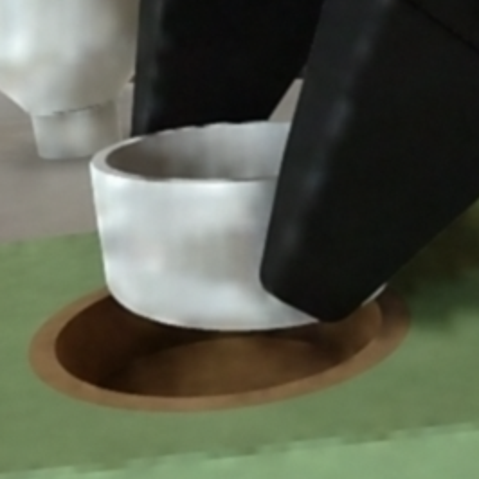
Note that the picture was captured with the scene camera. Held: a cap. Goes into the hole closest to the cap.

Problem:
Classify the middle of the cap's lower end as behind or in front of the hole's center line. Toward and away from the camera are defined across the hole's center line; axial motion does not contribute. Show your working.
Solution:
Bottom at (246, 284), hole at (213, 323)
Gap along the axis ≈ 1.1 mm
Pushed straight in, it lands at (247, 291)
Its miss has a component of 27.7 px away from the viewer
Scale that way ≈ 2.86 px/mm
Offset = 27.7 / 2.86 = 9.7 mm
=> behind
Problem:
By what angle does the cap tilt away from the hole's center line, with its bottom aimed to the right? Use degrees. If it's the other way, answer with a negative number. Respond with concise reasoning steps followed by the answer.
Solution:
Bottom at (246, 284)
10 mm back along its center line: (242, 215)
If it were straight, that would be at (238, 215)
The difference has a component of 4.3 px to the right
At about 7.41 px/mm, that's 4.3 / 7.41 = 0.6 mm
Its top leans asin(0.6 / 10) = 3° that way, so its bottom points to the left
=> -3
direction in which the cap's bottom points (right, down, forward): [0.09, 0.97, 0.24]
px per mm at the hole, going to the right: 7.7
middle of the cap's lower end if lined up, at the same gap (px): (212, 315)
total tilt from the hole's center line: 3°
